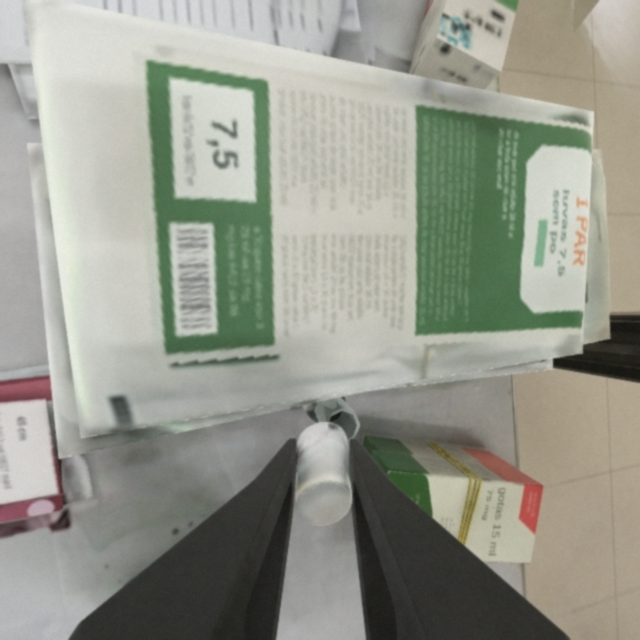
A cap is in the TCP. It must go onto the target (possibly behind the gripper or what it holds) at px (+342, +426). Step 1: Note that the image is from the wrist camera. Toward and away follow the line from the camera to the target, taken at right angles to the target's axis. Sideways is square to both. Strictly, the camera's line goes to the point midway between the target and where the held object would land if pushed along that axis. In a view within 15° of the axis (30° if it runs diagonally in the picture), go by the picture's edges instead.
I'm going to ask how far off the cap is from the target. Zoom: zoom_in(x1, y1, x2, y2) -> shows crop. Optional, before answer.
zoom_in(230, 390, 380, 540)
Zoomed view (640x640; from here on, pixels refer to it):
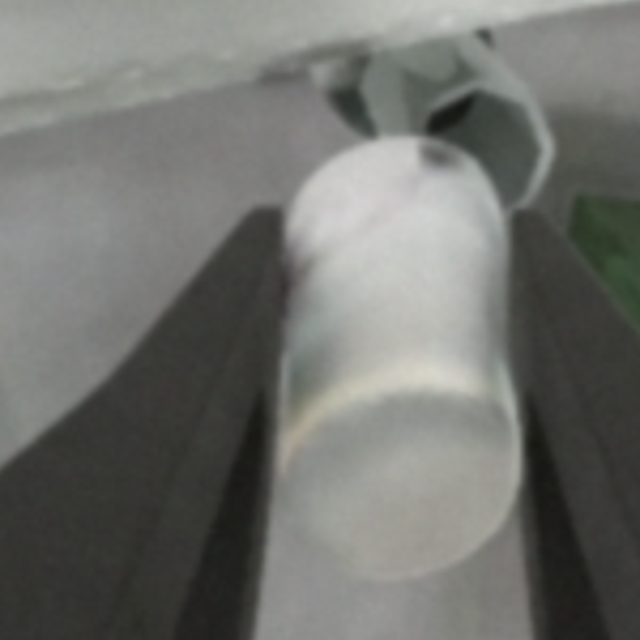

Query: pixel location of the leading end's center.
(392, 226)

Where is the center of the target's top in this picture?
(478, 156)

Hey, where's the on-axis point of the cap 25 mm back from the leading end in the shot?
(399, 435)

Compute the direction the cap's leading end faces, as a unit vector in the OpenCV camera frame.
[-0.01, -0.19, 0.98]

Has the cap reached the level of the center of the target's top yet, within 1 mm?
no

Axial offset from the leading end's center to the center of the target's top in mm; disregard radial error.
6.5 mm

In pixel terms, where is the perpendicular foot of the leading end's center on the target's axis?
(495, 182)

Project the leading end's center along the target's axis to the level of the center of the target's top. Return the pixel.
(380, 197)

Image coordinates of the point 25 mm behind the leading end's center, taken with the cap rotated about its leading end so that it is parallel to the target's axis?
(455, 377)

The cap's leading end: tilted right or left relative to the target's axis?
right

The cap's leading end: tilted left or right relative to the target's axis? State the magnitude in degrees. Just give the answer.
right, 14°

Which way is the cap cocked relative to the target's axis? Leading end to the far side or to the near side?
near side

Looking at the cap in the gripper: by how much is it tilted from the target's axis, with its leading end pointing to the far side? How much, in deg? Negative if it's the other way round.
-5
